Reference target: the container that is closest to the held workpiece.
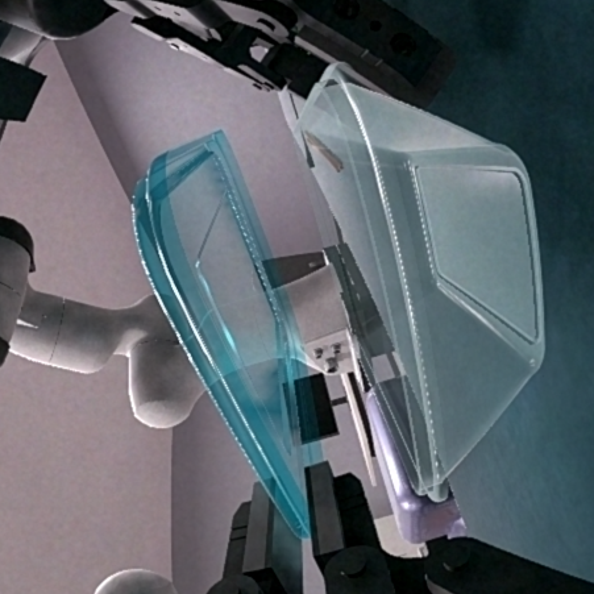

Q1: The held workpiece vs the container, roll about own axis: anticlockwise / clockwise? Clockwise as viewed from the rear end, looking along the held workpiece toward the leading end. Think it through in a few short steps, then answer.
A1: Across its leading end, its midline runs from (204, 135) to (318, 421)
Matched to the container, that would run from (208, 135) to (320, 433)
So it's rolled about 8° clockwise
Answer: clockwise
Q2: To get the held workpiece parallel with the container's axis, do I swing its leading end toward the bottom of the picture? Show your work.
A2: Leading end at (269, 300)
10 mm back along its center line: (242, 309)
If it were straight, that would be at (242, 308)
The difference has a component of 0.9 px toward the bottom of the picture
At about 2.87 px/mm, that's 0.9 / 2.87 = 0.3 mm
Its rear end leans asin(0.3 / 10) = 2° that way, so its leading end points toward the top of the picture
Answer: yes
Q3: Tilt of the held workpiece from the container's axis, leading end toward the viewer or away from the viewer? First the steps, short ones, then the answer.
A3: If it were straight, the held workpiece would be seen about 96° from end-on
It's seen about 97° from end-on
Its rear end leans 97 - 96 = 1° away from the viewer, so its leading end points toward the viewer
Answer: toward
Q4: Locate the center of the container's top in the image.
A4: (343, 266)
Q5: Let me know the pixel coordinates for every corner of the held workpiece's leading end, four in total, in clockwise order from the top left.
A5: (137, 162), (224, 127), (302, 334), (345, 577)
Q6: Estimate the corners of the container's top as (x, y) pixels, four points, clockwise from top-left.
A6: (323, 61), (427, 523), (348, 332), (291, 132)
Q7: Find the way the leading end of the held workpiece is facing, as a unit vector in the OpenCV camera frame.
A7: [0.95, -0.31, -0.10]
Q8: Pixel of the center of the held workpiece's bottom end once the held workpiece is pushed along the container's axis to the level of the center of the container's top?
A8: (347, 277)
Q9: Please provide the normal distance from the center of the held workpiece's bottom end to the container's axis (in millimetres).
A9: 5.1 mm
